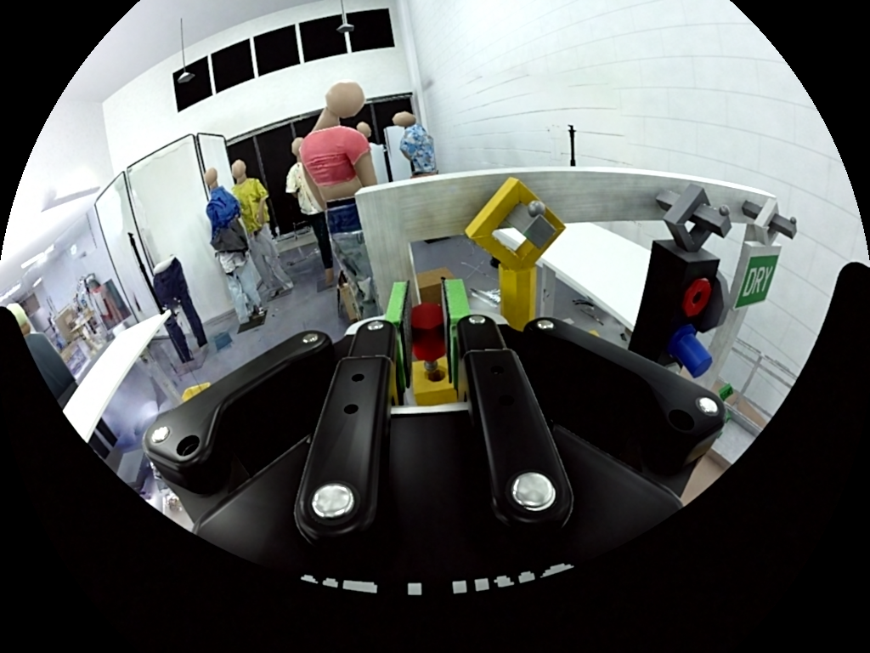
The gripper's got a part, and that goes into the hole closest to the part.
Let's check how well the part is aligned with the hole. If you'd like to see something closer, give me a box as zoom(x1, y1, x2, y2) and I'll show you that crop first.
zoom(390, 320, 490, 420)
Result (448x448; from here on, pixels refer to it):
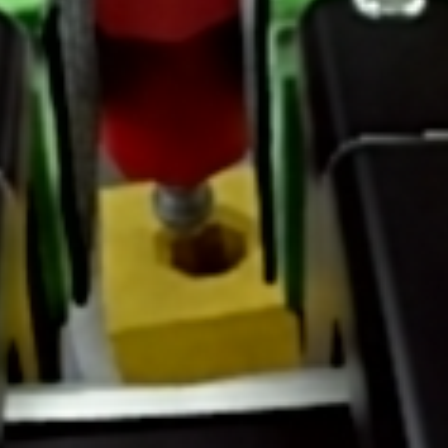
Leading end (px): [185, 226]
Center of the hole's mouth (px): [206, 240]
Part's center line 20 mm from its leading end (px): [174, 108]
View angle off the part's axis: 37°
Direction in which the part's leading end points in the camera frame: [0.05, 0.71, 0.71]
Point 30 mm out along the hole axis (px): [166, 24]
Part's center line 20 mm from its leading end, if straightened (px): [158, 85]
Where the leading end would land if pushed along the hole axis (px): [189, 244]

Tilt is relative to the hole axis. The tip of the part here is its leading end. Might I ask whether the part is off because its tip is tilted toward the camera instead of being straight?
No

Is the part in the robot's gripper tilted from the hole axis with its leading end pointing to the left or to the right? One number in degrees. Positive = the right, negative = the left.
-4

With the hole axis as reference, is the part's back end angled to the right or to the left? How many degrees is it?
Right, 4°

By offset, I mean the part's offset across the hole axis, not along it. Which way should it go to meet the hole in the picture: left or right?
Right

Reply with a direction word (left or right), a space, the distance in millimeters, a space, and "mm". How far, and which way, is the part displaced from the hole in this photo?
left 2.0 mm
